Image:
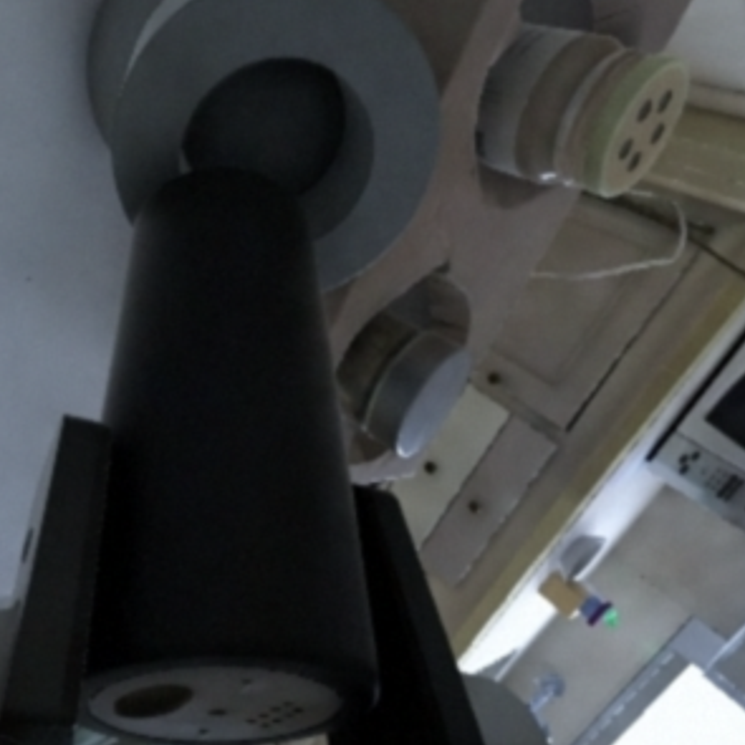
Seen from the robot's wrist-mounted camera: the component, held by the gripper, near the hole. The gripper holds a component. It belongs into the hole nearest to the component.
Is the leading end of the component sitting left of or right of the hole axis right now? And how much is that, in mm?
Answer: Left, 16.5 mm
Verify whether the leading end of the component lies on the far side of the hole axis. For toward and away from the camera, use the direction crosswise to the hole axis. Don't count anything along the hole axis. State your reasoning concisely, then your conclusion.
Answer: Leading end at (222, 249), hole at (277, 164)
Gap along the axis ≈ 4.6 mm
Pushed straight in, it lands at (220, 240)
Its miss has a component of 58.0 px away from the camera
Scale that way ≈ 4.2 px/mm
Offset = 58.0 / 4.2 = 13.8 mm
Answer: Yes
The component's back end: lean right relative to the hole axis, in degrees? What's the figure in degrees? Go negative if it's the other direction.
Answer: -5
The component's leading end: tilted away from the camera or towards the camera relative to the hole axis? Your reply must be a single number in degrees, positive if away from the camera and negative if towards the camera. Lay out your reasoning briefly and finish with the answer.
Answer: If it were straight, the component would be seen about 27° from end-on
It's seen about 35° from end-on
Its back end leans 35 - 27 = 8° away from the camera, so its leading end points towards the camera
Answer: -8
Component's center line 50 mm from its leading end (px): (223, 423)
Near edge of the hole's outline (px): (255, 61)
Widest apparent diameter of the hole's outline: 202 px
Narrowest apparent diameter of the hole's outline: 186 px
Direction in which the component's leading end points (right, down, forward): [-0.01, -0.69, 0.72]
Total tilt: 9°
